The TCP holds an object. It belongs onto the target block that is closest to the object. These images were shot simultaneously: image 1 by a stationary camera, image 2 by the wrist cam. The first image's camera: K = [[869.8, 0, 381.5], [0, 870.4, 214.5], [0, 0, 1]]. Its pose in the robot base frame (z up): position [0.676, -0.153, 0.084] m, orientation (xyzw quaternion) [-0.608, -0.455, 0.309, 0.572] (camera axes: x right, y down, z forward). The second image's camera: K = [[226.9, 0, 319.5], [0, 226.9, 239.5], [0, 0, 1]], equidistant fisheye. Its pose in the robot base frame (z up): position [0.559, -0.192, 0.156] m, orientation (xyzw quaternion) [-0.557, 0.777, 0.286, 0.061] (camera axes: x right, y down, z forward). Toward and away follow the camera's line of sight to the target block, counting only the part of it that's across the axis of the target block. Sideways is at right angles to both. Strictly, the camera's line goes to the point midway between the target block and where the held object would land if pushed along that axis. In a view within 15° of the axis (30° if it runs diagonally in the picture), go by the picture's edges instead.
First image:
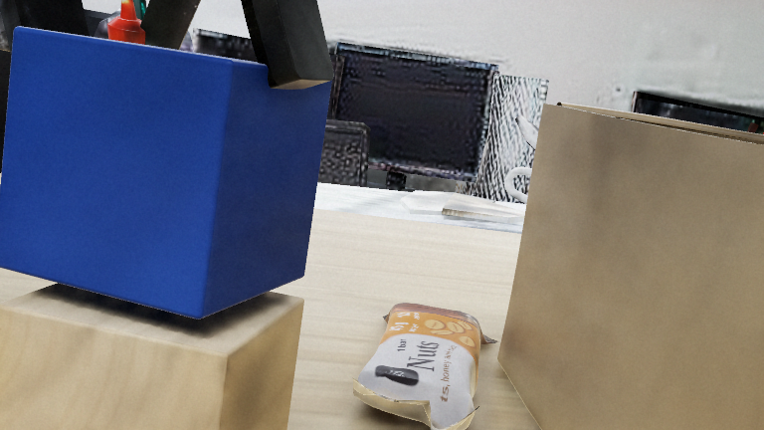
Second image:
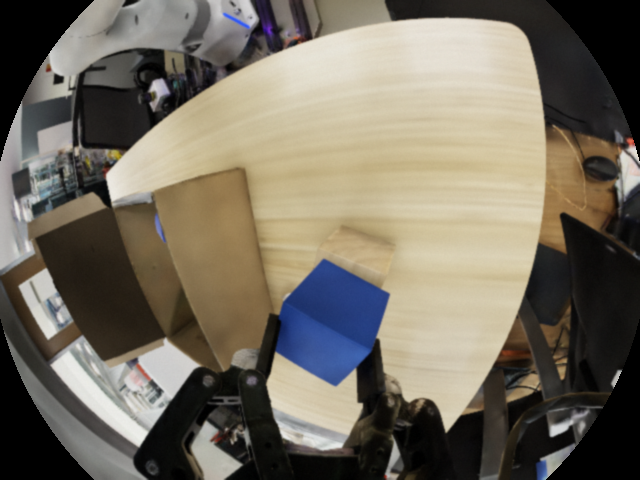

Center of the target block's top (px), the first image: (165, 300)
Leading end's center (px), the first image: (161, 273)
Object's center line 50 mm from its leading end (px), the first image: (186, 56)
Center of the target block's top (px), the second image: (342, 289)
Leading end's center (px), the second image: (343, 300)
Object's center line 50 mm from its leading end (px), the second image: (313, 350)
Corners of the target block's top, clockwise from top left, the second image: (317, 247), (387, 275), (364, 325), (306, 299)
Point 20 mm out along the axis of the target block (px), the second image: (332, 306)
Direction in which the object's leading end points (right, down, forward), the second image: [0.42, -0.38, 0.83]
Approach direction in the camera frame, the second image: [0.41, -0.38, 0.83]
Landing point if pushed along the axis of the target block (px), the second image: (345, 297)
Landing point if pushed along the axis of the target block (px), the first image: (158, 291)
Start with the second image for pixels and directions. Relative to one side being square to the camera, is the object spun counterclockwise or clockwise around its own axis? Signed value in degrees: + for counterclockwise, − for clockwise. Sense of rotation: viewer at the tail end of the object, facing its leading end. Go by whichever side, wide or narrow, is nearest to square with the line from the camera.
1.2
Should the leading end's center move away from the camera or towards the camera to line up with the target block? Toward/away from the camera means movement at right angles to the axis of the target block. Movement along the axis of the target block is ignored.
Towards
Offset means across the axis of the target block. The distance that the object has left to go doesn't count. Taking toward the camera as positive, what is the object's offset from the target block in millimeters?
-4.6 mm
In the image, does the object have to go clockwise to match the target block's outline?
No.
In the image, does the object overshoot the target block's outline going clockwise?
Yes.
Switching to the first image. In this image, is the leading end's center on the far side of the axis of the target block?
Yes
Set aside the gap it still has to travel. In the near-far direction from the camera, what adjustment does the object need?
Move it nearer the camera.
